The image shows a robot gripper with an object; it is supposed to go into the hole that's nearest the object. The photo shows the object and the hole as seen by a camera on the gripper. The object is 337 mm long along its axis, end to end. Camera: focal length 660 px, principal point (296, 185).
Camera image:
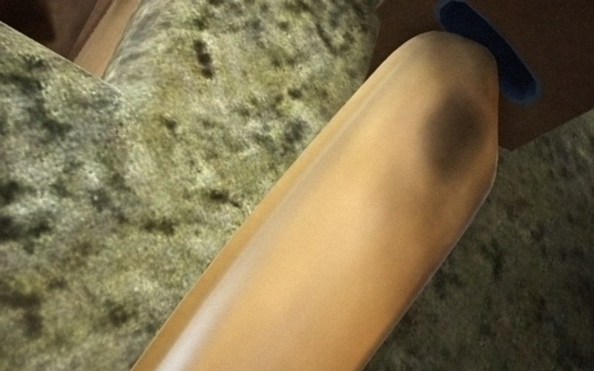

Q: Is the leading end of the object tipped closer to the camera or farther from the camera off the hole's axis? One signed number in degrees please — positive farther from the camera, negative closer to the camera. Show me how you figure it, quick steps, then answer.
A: If it were straight, the object would be seen about 34° from end-on
It's seen about 33° from end-on
Its rear end leans 34 - 33 = 1° closer to the camera, so its leading end points farther from the camera
=> 1

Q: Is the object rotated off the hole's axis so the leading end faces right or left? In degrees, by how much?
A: right, 3°

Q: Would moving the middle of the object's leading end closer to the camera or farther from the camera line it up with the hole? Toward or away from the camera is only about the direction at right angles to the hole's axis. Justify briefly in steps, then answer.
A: Leading end at (475, 60), hole at (488, 51)
Gap along the axis ≈ 9.3 mm
Pushed straight in, it lands at (486, 41)
Its miss has a component of 7.9 px closer to the camera
Scale that way ≈ 3.53 px/mm
Offset = 7.9 / 3.53 = 2.2 mm
=> farther

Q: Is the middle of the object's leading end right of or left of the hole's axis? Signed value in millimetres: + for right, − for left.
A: -1.6

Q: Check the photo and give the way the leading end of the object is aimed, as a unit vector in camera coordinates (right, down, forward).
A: [0.52, -0.58, 0.63]
